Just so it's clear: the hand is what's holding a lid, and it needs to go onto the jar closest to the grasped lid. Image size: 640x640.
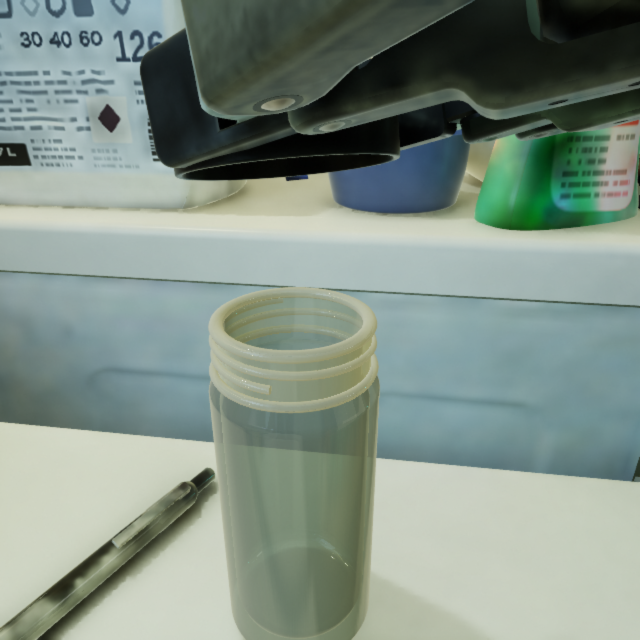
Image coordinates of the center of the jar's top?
(293,314)
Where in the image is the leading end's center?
(289,169)
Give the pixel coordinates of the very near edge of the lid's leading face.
(286,157)
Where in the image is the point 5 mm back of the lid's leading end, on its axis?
(286,146)
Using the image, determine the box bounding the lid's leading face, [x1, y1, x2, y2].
[175, 153, 399, 181]
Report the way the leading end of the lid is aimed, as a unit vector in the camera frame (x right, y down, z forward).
[0.09, 0.98, 0.20]
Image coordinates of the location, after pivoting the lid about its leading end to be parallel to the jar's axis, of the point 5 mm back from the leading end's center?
(288,146)
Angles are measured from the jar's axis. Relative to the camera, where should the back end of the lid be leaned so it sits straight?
Toward the camera
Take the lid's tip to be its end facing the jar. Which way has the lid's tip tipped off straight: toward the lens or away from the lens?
Toward the lens, by 13°.
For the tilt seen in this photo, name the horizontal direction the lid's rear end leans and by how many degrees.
Left, 4°
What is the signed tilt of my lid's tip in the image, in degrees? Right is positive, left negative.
4°
